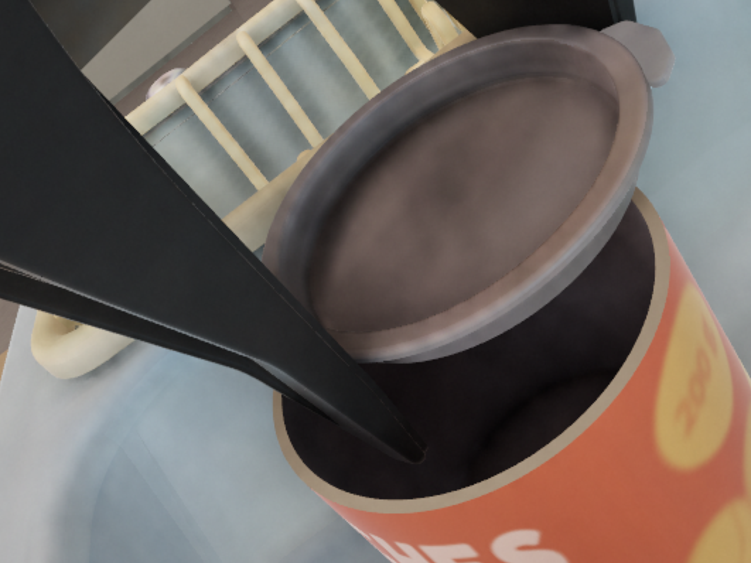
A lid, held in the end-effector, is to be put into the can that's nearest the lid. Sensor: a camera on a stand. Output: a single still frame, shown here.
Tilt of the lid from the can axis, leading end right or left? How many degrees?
right, 2°

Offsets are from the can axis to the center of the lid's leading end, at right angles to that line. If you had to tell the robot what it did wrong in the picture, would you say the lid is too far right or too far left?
I'd say it's too far right.

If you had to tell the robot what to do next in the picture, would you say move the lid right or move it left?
I'd say move it left.

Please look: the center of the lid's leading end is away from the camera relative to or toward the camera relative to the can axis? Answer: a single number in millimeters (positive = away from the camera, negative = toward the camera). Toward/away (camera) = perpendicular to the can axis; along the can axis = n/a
+15

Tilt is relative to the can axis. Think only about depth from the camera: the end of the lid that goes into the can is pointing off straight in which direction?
Away from the camera

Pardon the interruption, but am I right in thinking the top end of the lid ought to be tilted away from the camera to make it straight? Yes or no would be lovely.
Yes
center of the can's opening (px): (448, 310)
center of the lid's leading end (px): (456, 207)
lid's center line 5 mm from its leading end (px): (440, 186)
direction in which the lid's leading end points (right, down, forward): [0.61, 0.67, 0.44]
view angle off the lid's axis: 55°
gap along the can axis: 3 mm
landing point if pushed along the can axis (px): (467, 222)
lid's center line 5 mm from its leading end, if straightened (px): (440, 185)
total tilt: 4°
